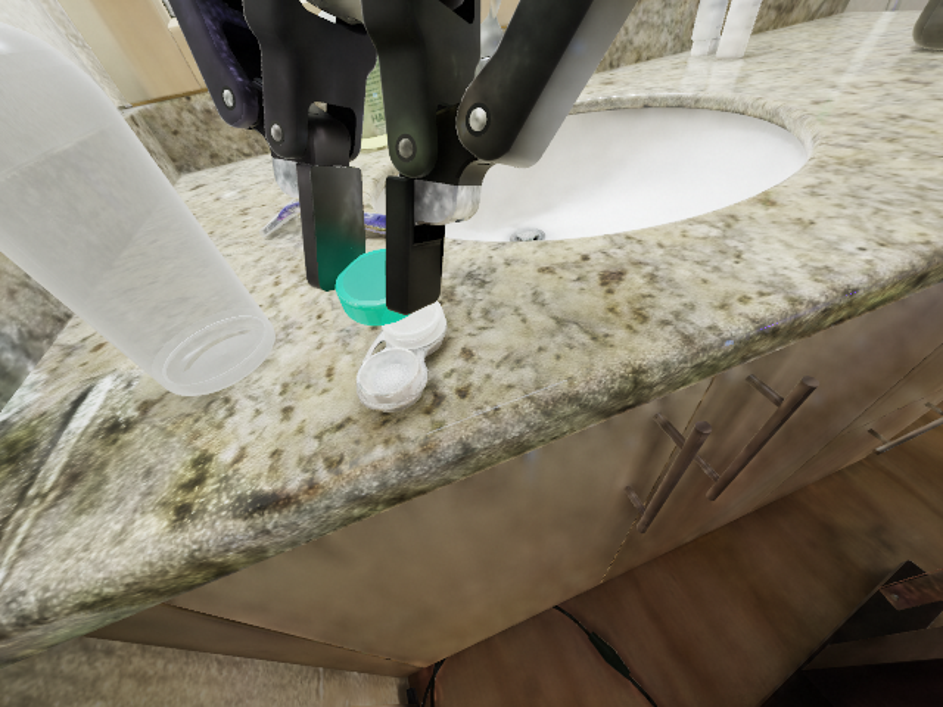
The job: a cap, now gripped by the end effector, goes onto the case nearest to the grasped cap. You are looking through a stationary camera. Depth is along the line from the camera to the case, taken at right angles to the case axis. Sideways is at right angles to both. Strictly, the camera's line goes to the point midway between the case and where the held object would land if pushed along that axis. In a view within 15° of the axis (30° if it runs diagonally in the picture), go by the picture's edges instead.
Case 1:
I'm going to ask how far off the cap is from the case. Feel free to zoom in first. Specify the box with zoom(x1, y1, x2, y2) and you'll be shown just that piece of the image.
zoom(350, 220, 540, 410)
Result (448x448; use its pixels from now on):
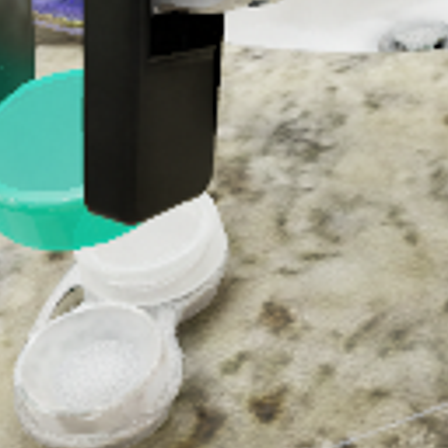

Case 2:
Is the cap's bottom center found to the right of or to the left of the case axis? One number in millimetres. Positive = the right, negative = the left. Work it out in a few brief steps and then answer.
Bottom at (83, 173), case at (89, 355)
Gap along the axis ≈ 37.1 mm
Pushed straight on, it lands at (145, 337)
Its miss has a component of 59.2 px to the right
Scale that way ≈ 5.6 px/mm
Offset = 59.2 / 5.6 = 10.6 mm
Final answer: +10.6

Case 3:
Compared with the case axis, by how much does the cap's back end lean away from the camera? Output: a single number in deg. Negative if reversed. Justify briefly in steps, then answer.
If it were straight, the cap would be seen about 58° from end-on
It's seen about 49° from end-on
Its back end leans 58 - 49 = 9° nearer to the camera, so its bottom points further from the camera
Final answer: -9
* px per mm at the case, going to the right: 5.7
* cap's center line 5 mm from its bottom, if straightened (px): (72, 146)
